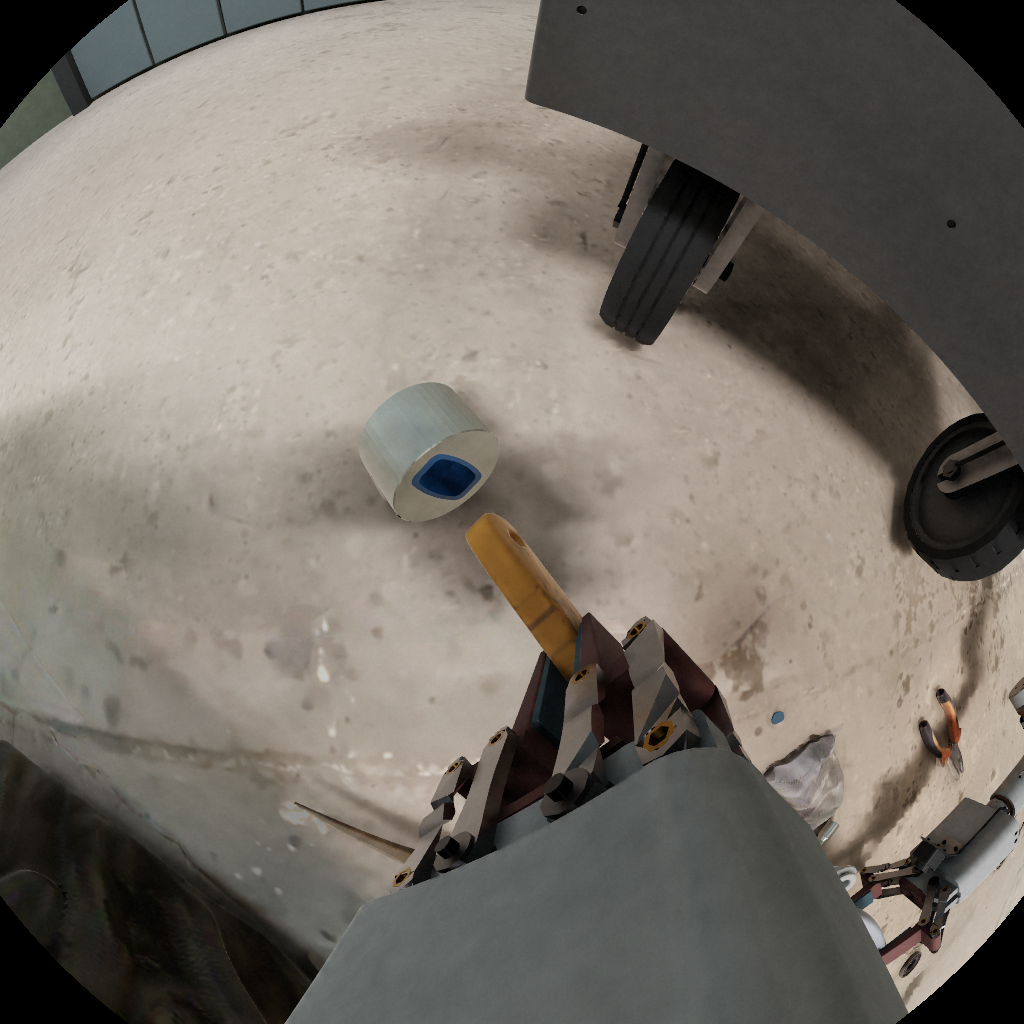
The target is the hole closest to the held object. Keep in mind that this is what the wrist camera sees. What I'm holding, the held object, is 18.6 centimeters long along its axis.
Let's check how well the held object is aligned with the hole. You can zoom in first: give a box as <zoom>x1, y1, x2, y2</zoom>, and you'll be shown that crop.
<zoom>330, 420, 640, 730</zoom>
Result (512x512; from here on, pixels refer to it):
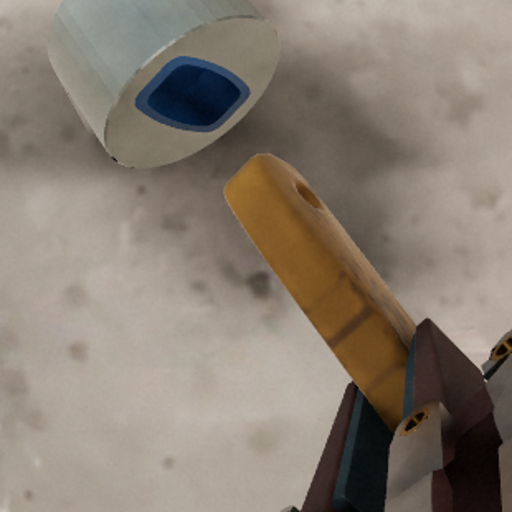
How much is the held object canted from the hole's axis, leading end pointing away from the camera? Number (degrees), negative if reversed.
+10
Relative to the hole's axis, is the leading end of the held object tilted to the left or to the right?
right
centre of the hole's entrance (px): (196, 97)
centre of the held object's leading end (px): (256, 173)
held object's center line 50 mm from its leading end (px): (353, 308)
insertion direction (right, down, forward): [-0.60, -0.71, 0.37]
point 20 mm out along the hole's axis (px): (233, 144)
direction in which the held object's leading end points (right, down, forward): [-0.52, -0.67, 0.53]
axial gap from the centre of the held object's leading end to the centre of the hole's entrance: 32.1 mm
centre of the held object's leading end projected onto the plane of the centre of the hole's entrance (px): (196, 97)
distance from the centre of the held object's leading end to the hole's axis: 0.2 mm
